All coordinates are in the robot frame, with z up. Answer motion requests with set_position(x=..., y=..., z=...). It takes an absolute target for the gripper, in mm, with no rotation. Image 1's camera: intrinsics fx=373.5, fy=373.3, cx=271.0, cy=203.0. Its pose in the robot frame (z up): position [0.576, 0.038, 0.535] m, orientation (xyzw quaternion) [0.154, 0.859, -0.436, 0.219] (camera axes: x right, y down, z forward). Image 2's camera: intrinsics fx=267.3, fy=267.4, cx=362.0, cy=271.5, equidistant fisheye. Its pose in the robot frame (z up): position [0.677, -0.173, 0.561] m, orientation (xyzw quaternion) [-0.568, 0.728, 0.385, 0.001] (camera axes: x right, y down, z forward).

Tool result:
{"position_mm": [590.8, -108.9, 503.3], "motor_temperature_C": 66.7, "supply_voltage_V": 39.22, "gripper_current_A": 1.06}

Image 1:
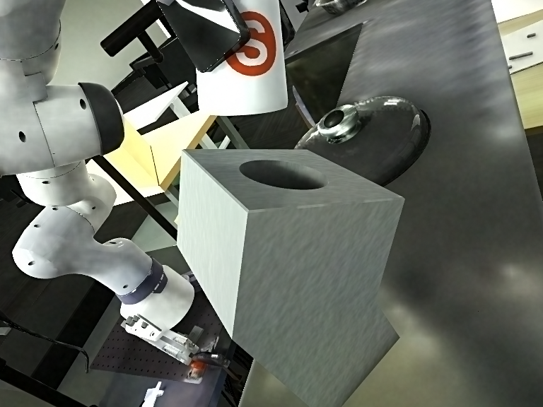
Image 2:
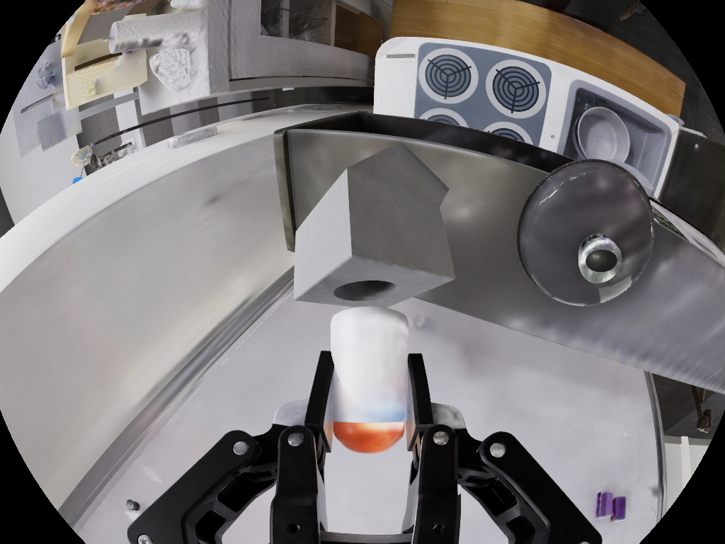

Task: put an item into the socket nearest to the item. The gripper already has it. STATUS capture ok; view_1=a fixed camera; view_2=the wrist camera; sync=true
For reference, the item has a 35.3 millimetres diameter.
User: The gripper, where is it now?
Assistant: [590.8, -108.9, 503.3]
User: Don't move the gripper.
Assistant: set_position(x=590.8, y=-108.9, z=503.3)
